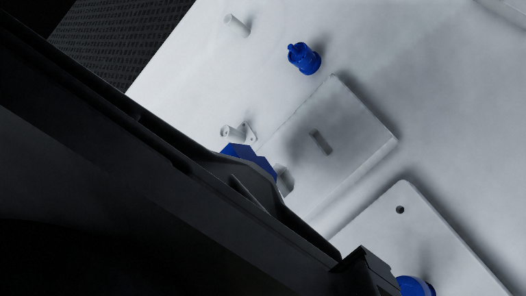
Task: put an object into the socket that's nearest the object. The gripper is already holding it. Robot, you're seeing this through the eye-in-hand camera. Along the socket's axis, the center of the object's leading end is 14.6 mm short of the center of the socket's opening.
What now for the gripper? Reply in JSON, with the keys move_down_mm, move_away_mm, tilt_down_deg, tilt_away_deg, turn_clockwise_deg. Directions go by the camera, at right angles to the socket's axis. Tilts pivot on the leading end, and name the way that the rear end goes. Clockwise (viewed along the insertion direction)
{"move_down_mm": 0.2, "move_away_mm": -0.1, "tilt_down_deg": -9, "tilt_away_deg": 12, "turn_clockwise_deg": 0}
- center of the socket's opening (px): [282, 177]
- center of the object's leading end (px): [264, 170]
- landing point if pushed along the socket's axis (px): [282, 177]
